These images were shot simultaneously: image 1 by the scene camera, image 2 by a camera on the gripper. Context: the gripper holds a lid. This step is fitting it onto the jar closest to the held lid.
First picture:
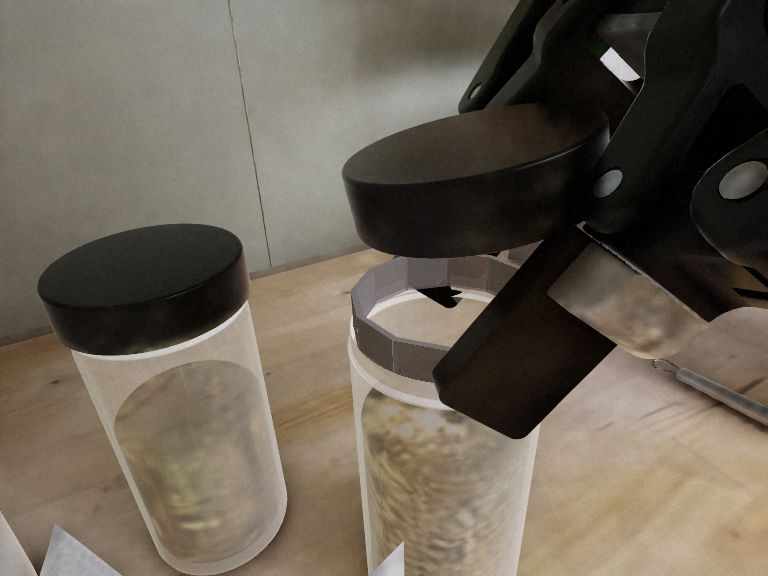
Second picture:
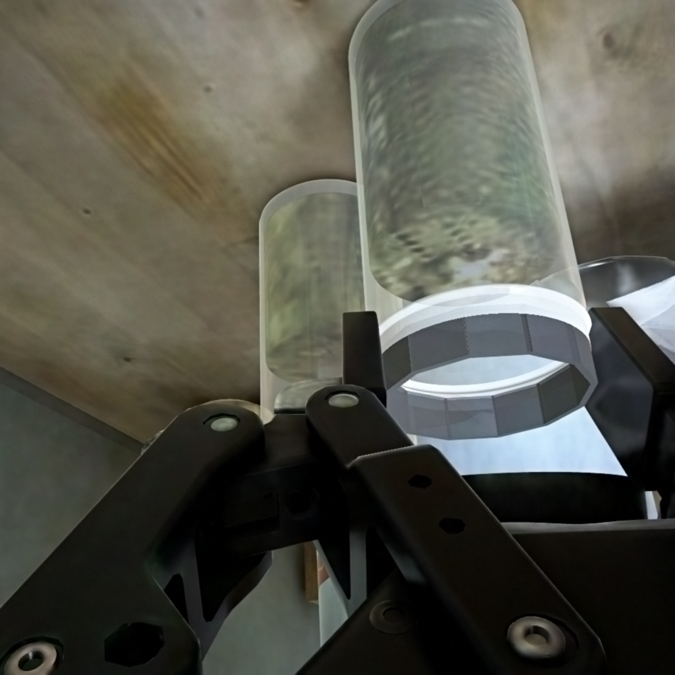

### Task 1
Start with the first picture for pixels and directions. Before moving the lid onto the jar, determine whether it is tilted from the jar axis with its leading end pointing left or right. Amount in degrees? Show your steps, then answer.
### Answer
Leading end at [475, 201]
10 mm back along its center line: [468, 154]
If it were straight, that would be at [478, 152]
The difference has a component of 10.3 px left
At about 5.17 px/mm, that's 10.3 / 5.17 = 2.0 mm
Its tail end leans asin(2.0 / 10) = 12° that way, so its leading end points right
=> right, 12°

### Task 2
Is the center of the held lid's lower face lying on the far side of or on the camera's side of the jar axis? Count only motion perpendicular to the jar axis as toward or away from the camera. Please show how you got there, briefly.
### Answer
The first picture: leading end at [475, 201], jar at [449, 290]
The second picture: leading end at [500, 489], jar at [485, 401]
Let g be the gap along the axis, d the offset away from the first picture's camera, and s the offset to the right in the first picture
s ≈ 4.6 mm
In the first picture it looks 18.5 mm out along the axis: 0.87 g + 0.5 d - 0.01 s = 18.5
In the second picture it looks 0.3 mm across the axis (right is positive): -0.87 d + 0.49 s = 0.3
Solving: g = 20.0 mm, d = 2.2 mm
=> far side
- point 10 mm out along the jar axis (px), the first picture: [451, 250]
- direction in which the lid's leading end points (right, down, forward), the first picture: [0.23, 0.85, 0.47]
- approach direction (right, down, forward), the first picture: [0.03, 0.87, 0.49]
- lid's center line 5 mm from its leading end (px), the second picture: [503, 517]
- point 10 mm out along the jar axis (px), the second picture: [492, 447]
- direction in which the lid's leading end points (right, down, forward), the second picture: [-0.02, -0.96, 0.30]
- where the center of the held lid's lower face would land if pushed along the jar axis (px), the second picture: [485, 391]
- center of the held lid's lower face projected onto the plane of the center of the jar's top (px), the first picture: [470, 286]
